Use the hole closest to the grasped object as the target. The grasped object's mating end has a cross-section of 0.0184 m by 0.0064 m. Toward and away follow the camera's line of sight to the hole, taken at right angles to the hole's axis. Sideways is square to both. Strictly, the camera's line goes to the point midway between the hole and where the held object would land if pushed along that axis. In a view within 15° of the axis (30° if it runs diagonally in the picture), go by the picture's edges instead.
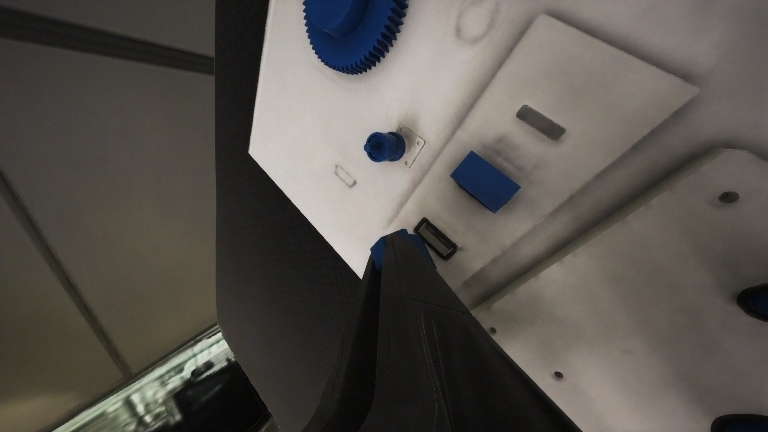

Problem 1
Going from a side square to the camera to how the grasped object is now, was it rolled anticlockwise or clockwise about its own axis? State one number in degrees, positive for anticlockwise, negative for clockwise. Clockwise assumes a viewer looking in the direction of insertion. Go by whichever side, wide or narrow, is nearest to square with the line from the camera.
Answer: 32
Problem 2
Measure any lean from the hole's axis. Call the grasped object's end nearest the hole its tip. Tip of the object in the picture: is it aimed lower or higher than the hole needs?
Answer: lower
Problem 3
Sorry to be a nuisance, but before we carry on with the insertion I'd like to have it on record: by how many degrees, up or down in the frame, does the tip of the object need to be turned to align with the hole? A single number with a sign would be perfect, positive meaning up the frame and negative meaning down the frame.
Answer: +28°
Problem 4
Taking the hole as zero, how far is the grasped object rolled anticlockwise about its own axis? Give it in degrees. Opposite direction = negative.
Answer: -6
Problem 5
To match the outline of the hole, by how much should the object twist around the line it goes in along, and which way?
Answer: Anticlockwise, 6°.
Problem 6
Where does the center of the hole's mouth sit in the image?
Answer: [434, 239]
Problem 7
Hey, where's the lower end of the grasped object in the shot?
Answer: [423, 254]
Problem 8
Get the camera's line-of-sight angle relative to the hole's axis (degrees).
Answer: 31 deg
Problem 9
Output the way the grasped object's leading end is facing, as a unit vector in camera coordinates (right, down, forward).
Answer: [0.78, 0.12, 0.61]
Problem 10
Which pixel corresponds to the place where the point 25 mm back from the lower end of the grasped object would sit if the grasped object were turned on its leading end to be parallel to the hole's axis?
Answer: [396, 280]
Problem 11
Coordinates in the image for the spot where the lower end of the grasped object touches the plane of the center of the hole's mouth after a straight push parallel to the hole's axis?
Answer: [436, 242]
